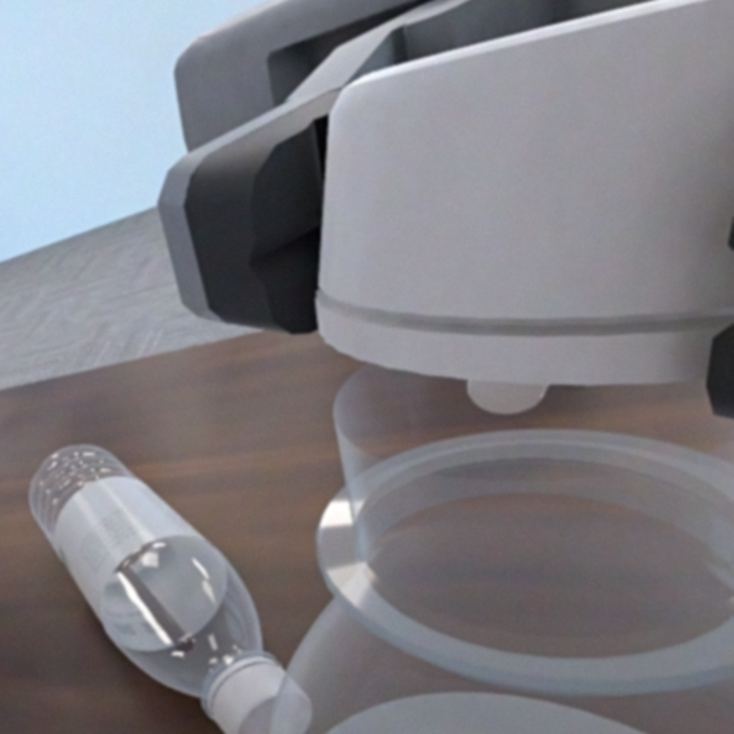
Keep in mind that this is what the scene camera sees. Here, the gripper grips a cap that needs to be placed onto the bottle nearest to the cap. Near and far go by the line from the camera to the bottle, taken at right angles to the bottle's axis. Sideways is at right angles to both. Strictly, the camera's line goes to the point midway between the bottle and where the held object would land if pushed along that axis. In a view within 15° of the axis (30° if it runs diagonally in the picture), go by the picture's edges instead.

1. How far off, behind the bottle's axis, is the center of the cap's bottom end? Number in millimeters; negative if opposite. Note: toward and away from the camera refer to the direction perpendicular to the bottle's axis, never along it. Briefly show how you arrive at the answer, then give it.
Bottom at (550, 313), bottle at (524, 525)
Gap along the axis ≈ 19.1 mm
Pushed straight on, it lands at (548, 511)
Its miss has a component of 15.0 px away from the viewer
Scale that way ≈ 7.11 px/mm
Offset = 15.0 / 7.11 = 2.1 mm
Final answer: 2.1
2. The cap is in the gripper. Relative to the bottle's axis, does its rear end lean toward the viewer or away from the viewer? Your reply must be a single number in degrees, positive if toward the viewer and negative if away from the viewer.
-10
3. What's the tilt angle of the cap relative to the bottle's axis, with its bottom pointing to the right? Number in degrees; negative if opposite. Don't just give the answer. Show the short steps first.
Bottom at (550, 313)
10 mm back along its center line: (579, 167)
If it were straight, that would be at (552, 178)
The difference has a component of 29.5 px to the right
At about 20.67 px/mm, that's 29.5 / 20.67 = 1.4 mm
Its rear end leans asin(1.4 / 10) = 8° that way, so its bottom points to the left
Final answer: -8
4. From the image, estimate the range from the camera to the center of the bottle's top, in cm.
7.3 cm
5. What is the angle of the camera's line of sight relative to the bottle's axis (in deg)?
50
